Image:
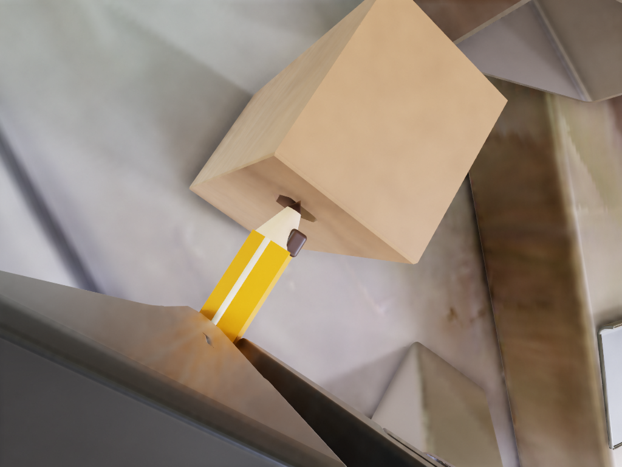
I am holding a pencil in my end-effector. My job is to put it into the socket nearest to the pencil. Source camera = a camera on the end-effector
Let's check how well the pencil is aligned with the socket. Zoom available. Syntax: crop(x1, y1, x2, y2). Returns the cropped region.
crop(170, 100, 420, 350)
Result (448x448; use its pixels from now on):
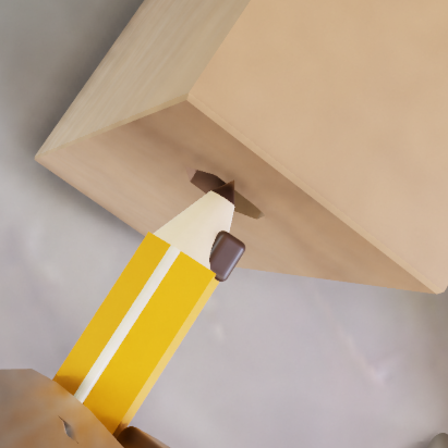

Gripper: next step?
Tilt the pencil's rear end 7° towards the camera, pivoting on its leading end. Shift the pencil 9 mm away from the camera. Then push it straight in.
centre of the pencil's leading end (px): (234, 179)
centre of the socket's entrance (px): (222, 193)
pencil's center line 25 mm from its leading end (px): (111, 371)
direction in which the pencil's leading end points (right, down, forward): [0.53, -0.84, 0.09]

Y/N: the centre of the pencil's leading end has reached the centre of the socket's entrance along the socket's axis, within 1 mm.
yes
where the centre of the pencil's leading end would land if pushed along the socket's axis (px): (234, 179)
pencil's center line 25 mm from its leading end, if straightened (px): (110, 373)
